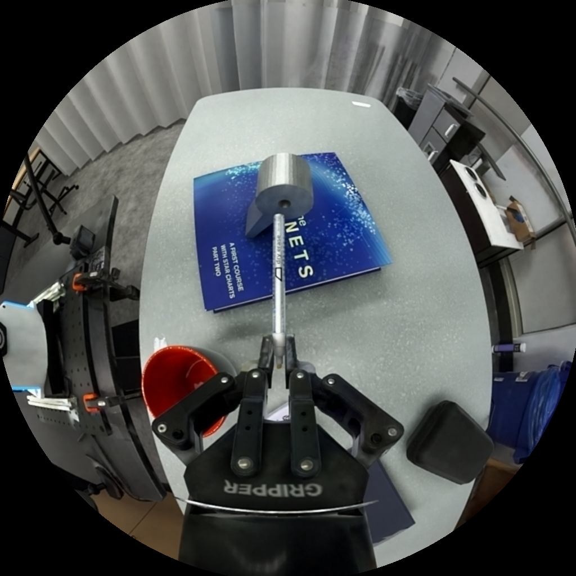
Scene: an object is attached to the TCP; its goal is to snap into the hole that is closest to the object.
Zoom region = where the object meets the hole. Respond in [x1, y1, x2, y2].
[230, 190, 330, 290]
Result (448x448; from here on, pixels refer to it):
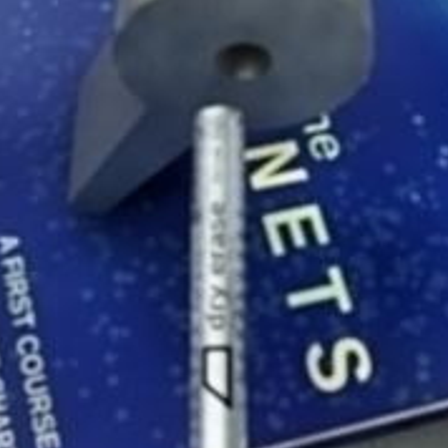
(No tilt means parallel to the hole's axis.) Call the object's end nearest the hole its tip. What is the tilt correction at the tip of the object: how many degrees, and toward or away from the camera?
8° away from the camera
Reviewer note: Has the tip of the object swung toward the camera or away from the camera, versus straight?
The tip has swung 8° toward the camera.
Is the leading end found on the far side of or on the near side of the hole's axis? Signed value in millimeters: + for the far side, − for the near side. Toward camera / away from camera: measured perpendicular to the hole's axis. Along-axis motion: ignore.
0.3
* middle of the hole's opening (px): (243, 61)
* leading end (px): (219, 115)
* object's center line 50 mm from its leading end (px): (218, 368)
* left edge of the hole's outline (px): (214, 61)
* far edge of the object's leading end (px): (219, 126)
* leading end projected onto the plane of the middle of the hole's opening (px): (220, 61)
